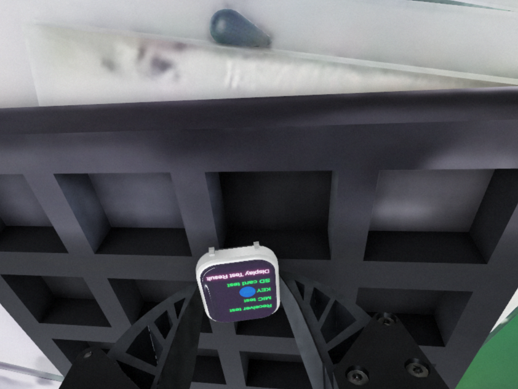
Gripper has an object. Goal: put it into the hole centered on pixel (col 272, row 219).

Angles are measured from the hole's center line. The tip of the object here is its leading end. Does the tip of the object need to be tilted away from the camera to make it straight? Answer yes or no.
no
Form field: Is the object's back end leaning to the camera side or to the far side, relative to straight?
The back end leans 2.7° to the camera side.
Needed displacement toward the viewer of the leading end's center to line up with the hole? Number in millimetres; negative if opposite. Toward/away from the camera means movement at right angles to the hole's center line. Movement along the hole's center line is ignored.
+27.9
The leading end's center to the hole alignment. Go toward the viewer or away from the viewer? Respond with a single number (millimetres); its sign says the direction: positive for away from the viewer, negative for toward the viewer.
-27.9
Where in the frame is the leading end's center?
(238, 275)
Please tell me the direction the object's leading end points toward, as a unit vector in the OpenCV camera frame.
[-0.09, -0.59, 0.80]
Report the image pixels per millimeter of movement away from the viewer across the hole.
1.6
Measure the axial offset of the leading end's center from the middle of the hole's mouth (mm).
12.3
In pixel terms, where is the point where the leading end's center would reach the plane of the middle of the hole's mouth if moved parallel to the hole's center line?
(242, 256)
